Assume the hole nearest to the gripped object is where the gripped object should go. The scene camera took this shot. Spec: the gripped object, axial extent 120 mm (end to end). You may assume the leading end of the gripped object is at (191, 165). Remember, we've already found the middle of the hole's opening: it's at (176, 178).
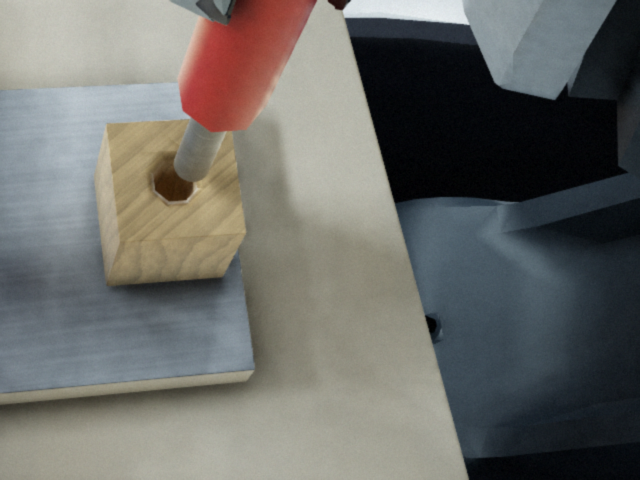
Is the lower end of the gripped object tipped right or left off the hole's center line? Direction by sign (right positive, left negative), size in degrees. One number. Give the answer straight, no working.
-0.5
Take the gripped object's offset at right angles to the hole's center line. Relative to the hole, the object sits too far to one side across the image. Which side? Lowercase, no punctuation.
right
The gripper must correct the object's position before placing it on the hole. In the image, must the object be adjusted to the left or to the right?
To the left
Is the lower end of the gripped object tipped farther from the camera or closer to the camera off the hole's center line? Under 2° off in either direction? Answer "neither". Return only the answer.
neither
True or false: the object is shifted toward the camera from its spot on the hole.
False
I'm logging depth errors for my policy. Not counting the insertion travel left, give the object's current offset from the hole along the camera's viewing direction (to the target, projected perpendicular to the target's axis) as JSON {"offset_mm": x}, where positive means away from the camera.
{"offset_mm": 1.9}
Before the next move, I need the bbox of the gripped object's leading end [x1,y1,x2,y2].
[173, 149, 209, 182]
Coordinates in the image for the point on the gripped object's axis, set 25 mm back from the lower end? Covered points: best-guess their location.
(209, 122)
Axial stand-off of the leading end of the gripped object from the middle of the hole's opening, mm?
5.7 mm
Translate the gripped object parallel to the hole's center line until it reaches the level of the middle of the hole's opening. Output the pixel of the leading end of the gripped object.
(188, 174)
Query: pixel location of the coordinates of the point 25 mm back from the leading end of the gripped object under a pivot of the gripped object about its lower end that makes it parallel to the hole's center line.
(207, 124)
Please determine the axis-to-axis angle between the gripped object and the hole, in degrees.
1.1
